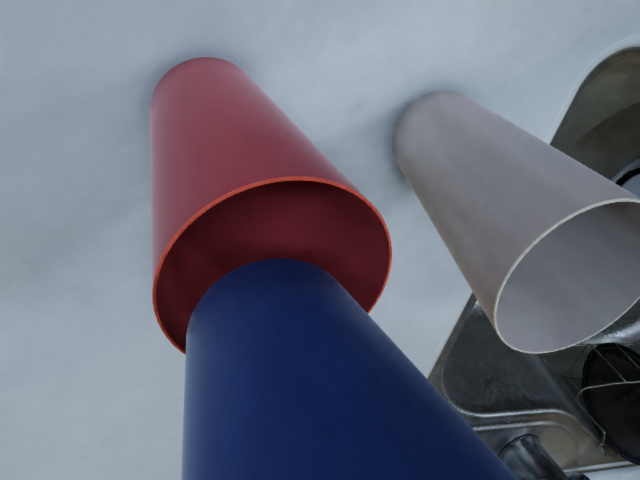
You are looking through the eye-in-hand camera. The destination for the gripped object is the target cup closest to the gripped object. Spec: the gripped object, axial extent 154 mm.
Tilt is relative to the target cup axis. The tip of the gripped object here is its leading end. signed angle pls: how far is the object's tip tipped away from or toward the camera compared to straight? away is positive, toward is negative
+12°
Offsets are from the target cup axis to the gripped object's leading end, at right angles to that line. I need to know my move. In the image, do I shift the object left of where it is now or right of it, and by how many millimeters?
Right of it, 8.8 mm
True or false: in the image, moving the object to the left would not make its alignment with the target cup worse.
False
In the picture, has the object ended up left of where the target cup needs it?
Yes
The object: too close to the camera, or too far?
Too far
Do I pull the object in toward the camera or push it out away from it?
Pull it in toward the camera, 7.1 mm.
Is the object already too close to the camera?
No
